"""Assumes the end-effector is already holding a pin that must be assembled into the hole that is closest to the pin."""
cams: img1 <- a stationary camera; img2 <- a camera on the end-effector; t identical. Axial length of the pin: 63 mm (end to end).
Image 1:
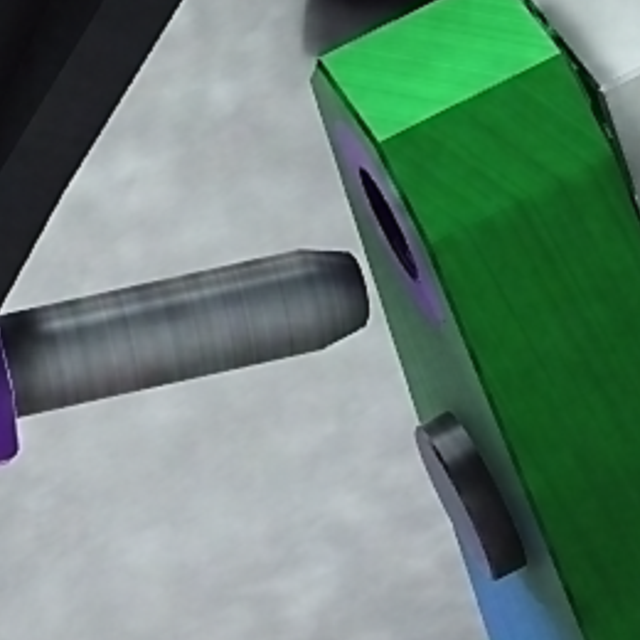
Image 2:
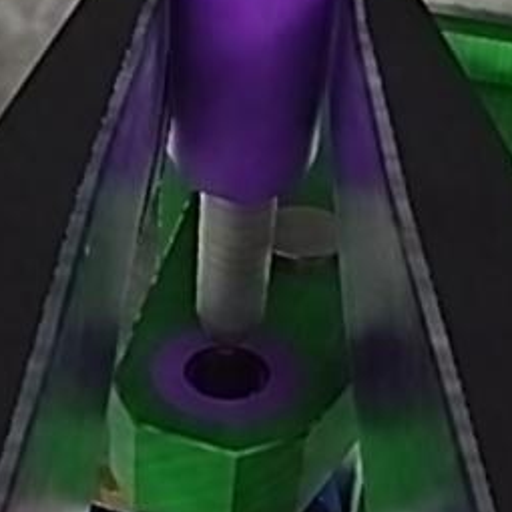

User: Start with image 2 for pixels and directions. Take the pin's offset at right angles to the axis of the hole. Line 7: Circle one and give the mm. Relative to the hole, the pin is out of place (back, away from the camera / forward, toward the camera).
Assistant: Back, away from the camera, 3.6 mm
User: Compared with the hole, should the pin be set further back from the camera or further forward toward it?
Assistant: Further forward
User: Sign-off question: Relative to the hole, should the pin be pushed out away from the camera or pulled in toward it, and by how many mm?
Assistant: In toward the camera, 3.6 mm
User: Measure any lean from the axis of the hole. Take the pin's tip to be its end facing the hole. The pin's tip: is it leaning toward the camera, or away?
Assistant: away
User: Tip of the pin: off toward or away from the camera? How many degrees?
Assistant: Away, 16°
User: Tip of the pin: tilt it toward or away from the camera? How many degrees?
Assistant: Toward, 16°
